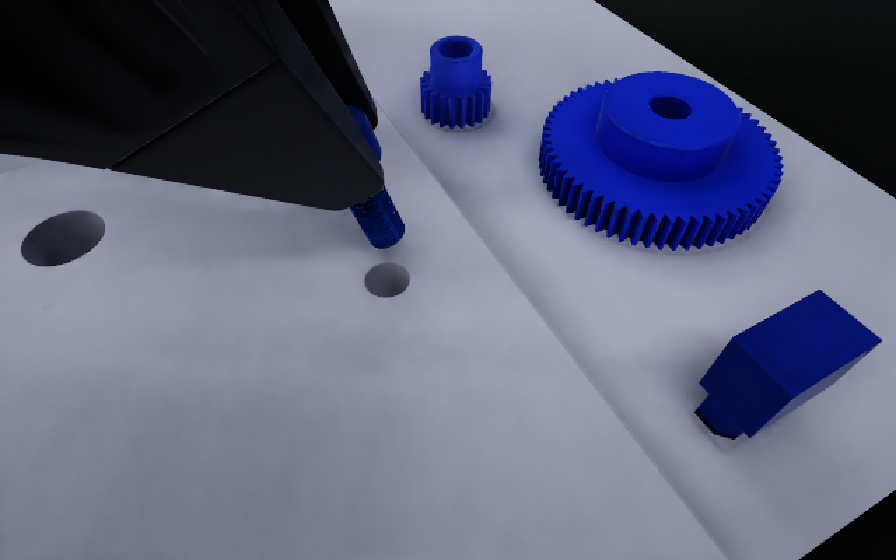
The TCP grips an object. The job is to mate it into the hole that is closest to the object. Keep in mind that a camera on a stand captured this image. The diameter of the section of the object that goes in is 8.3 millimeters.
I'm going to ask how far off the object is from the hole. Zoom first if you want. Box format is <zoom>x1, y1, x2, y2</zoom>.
<zoom>310, 150, 480, 320</zoom>
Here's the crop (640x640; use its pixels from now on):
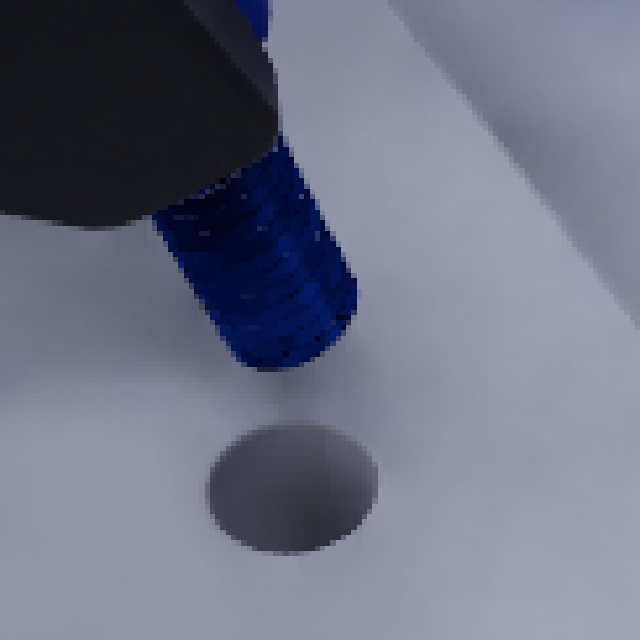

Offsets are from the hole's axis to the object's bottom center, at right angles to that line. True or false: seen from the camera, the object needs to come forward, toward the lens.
True

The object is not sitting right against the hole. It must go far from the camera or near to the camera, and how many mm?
Near to the camera, by 8.5 mm.

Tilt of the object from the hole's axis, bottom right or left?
right

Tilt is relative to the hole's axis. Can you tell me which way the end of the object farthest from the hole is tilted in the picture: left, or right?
Left

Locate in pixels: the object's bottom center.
(291,313)

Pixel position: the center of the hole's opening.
(292,483)

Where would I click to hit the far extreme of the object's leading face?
(283,261)

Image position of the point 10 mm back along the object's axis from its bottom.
(225,192)

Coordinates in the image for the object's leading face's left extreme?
(222,335)

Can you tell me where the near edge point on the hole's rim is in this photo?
(301,549)

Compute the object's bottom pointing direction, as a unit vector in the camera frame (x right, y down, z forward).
[0.26, 0.56, 0.79]

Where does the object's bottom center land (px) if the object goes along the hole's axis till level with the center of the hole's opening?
(299,367)
